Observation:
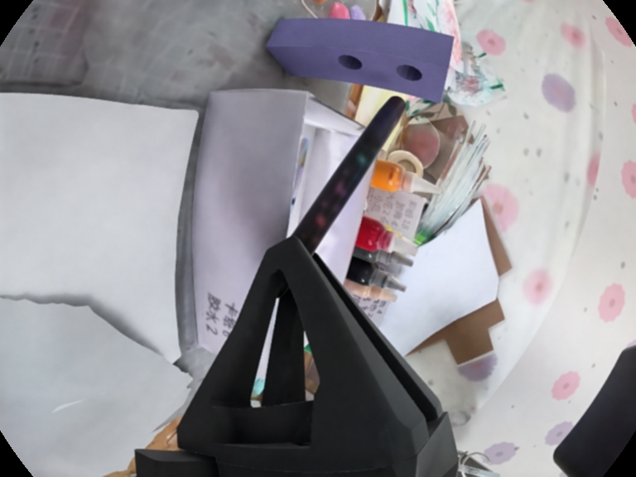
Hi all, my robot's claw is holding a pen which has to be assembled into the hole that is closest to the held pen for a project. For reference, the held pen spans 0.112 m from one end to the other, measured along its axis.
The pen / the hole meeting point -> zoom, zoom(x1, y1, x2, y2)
zoom(300, 30, 460, 190)
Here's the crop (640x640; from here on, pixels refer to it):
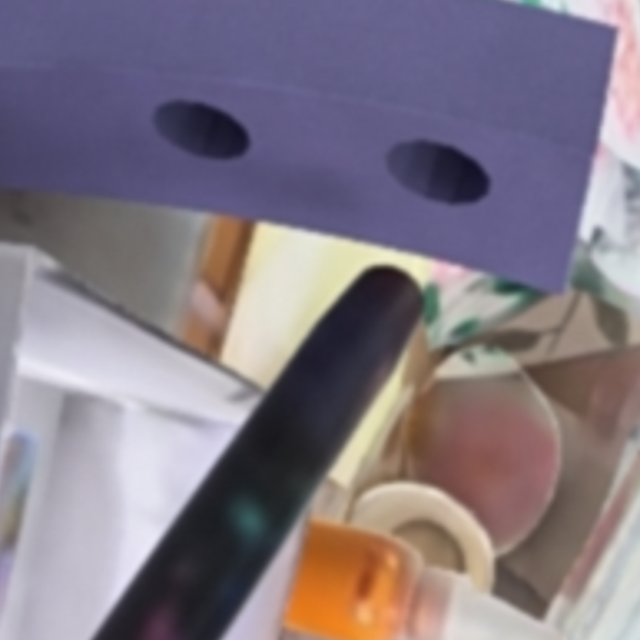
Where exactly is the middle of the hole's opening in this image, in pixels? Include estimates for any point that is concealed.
(437, 173)
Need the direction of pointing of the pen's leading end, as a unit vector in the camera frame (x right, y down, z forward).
[0.55, -0.83, 0.10]
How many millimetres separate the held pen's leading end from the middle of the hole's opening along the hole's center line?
16.5 mm
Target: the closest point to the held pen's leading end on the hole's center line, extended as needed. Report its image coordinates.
(408, 273)
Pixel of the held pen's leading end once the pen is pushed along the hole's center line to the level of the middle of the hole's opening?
(427, 185)
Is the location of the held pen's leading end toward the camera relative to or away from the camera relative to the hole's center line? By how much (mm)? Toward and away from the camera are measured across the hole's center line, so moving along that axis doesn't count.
Away, 3.6 mm
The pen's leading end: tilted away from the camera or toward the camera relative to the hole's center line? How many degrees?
Away, 14.9°
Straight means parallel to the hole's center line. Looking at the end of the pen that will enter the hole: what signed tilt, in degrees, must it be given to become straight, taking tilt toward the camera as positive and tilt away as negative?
14.9°
